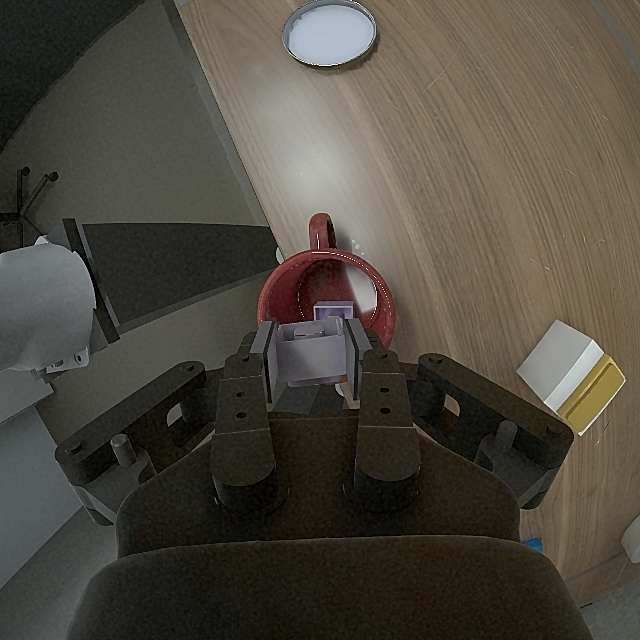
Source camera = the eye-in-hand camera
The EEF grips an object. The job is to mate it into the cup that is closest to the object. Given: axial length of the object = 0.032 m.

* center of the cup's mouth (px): [324, 320]
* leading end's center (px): [311, 338]
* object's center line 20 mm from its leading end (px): [311, 350]
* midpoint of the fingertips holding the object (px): [310, 344]
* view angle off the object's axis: 18°
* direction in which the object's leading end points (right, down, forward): [-0.04, -0.25, 0.97]
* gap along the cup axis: 37.6 mm
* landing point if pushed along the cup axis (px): [322, 320]
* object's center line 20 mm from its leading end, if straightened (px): [303, 350]

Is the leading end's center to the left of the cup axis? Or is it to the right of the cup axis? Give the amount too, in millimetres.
1.0 mm left

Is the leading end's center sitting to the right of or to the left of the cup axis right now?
left

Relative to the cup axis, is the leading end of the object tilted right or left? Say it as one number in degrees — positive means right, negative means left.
-12

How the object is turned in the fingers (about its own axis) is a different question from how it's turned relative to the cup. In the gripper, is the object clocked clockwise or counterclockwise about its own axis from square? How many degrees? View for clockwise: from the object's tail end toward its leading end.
6° counterclockwise
